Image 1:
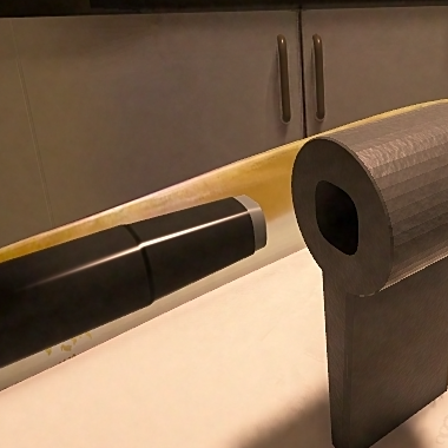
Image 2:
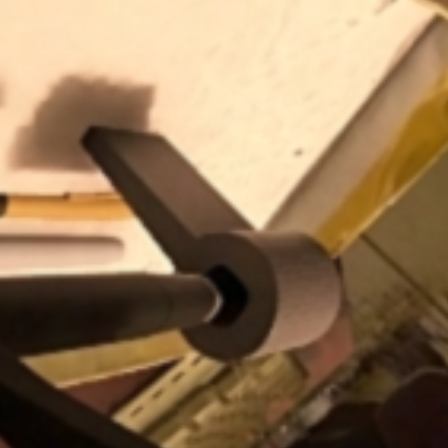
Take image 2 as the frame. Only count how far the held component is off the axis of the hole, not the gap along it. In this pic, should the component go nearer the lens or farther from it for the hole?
Farther

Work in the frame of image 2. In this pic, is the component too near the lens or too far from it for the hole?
Too near
